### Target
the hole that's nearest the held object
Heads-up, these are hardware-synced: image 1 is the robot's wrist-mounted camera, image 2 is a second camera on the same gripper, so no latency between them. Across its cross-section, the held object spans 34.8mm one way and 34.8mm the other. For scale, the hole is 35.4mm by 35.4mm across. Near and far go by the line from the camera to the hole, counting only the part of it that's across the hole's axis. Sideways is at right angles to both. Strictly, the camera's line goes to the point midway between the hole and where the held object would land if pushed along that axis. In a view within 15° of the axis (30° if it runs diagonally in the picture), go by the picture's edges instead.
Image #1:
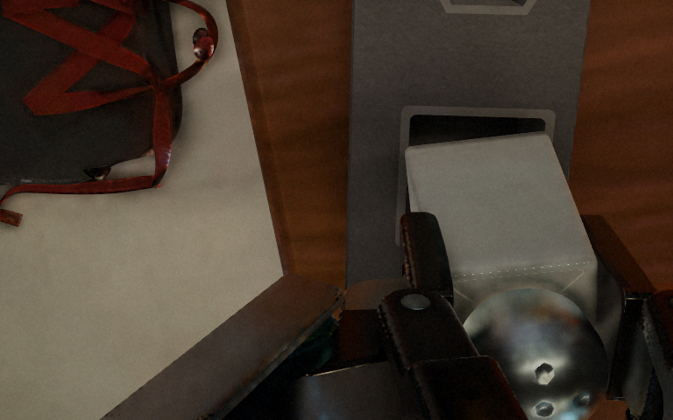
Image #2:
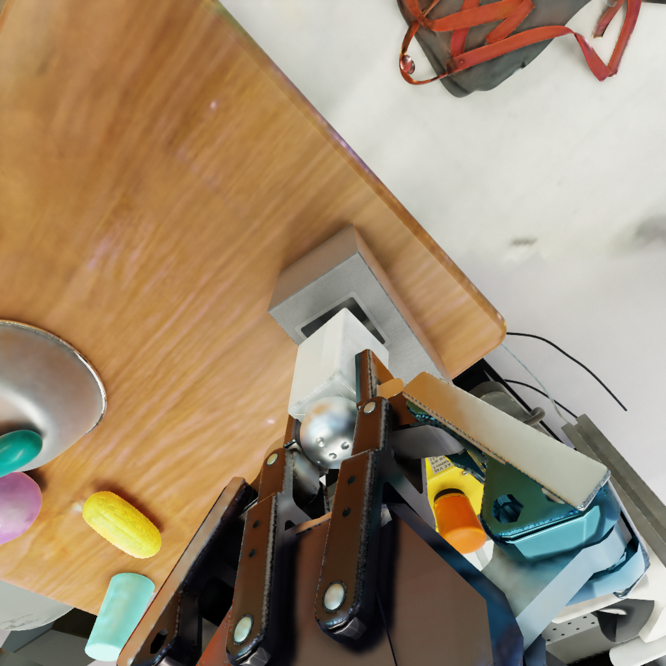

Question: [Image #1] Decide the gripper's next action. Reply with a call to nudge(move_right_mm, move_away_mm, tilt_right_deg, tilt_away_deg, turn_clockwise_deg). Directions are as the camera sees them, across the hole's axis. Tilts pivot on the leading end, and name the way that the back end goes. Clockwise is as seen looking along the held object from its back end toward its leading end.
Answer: nudge(0.2, -0.7, 1, -6, 9)
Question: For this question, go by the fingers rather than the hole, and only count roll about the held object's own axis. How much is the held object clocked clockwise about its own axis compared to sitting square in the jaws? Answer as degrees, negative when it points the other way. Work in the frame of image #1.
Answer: -7
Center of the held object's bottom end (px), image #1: [479, 201]
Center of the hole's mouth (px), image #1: [472, 180]
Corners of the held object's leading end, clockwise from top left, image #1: [403, 145], [547, 128], [550, 253], [416, 267]
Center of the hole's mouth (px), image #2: [343, 335]
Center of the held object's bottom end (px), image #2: [343, 348]
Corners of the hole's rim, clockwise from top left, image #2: [299, 329], [352, 296], [386, 342], [335, 371]
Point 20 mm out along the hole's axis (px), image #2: [344, 355]
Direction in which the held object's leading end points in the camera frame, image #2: [0.07, -0.43, 0.90]
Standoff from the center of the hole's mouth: 14.7 mm
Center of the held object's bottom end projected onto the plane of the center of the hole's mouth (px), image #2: [342, 335]
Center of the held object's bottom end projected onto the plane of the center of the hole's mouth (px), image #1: [472, 183]
